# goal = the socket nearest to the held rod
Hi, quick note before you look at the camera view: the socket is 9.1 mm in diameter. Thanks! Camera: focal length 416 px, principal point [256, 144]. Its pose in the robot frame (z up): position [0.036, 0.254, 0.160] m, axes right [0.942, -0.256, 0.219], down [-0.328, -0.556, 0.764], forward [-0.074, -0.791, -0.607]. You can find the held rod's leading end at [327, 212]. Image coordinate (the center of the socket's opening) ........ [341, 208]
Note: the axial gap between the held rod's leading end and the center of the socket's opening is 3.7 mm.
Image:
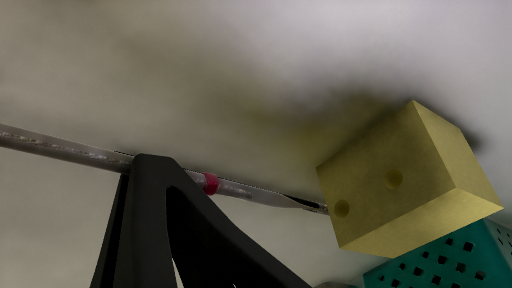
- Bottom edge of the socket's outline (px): [339, 218]
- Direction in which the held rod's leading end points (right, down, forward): [0.74, 0.25, 0.62]
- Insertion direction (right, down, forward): [0.75, 0.26, 0.60]
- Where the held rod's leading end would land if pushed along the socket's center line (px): [332, 213]
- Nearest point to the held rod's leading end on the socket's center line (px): [336, 207]
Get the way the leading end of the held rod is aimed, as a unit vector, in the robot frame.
[0.57, -0.82, -0.02]
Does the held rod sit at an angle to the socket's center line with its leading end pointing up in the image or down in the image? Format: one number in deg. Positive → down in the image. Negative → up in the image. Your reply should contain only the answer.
-1
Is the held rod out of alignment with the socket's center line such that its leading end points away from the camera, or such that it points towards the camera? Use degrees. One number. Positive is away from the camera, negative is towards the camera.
1
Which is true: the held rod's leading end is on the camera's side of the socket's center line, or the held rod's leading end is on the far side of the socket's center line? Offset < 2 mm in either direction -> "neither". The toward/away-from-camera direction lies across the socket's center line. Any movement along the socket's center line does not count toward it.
Far side
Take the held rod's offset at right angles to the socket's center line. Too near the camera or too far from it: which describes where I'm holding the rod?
Too far from it.
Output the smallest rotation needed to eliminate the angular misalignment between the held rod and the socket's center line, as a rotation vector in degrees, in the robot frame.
[-1, -1, 1]
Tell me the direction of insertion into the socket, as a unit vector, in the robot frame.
[0.58, -0.82, 0.00]
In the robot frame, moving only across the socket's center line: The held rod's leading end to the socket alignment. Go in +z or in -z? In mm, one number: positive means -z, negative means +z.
-1
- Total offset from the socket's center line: 6 mm
